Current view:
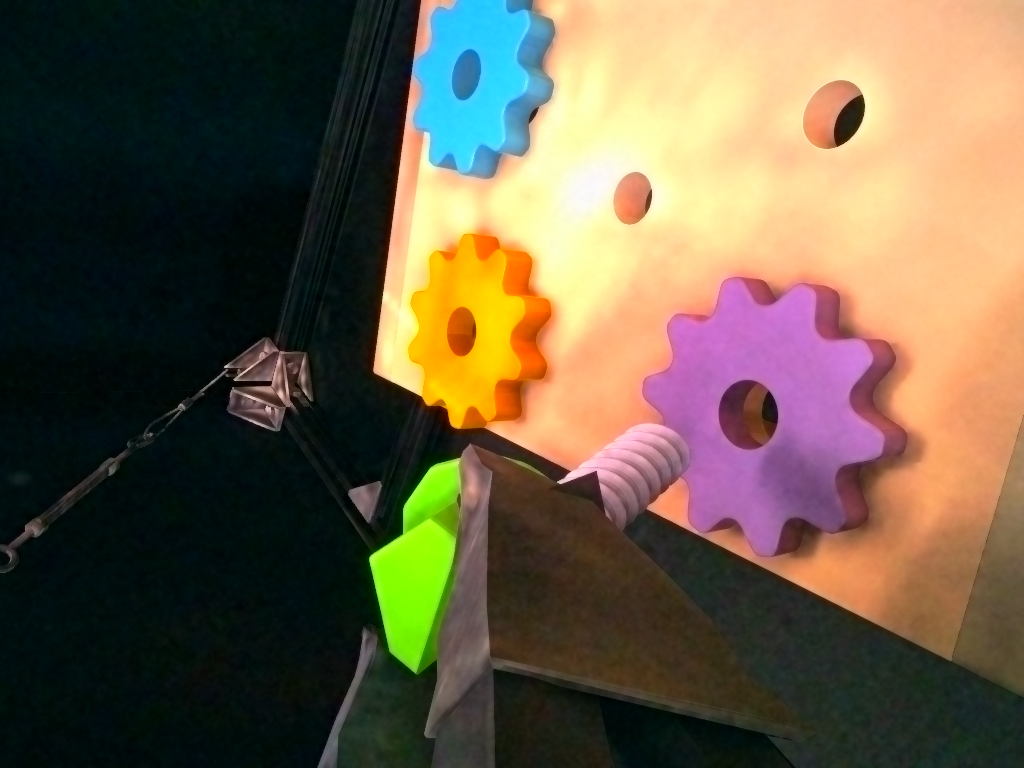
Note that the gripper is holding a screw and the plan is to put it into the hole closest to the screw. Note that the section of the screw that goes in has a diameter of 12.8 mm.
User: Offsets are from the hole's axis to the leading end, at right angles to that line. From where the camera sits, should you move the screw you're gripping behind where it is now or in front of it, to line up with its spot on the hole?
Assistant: In front
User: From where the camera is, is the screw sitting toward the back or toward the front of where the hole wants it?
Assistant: back
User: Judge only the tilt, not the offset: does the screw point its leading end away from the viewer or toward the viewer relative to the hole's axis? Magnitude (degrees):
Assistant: 12.0° away
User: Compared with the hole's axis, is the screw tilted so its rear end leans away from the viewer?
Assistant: no
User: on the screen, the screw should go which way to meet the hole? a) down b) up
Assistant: b
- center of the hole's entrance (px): (746, 414)
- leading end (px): (662, 448)
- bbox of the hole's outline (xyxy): [718, 380, 777, 449]
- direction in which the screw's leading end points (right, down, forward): [0.56, -0.30, 0.77]
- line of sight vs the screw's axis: 33.7°
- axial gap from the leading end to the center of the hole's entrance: 24.1 mm
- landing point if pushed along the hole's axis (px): (744, 441)
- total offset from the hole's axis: 5.2 mm
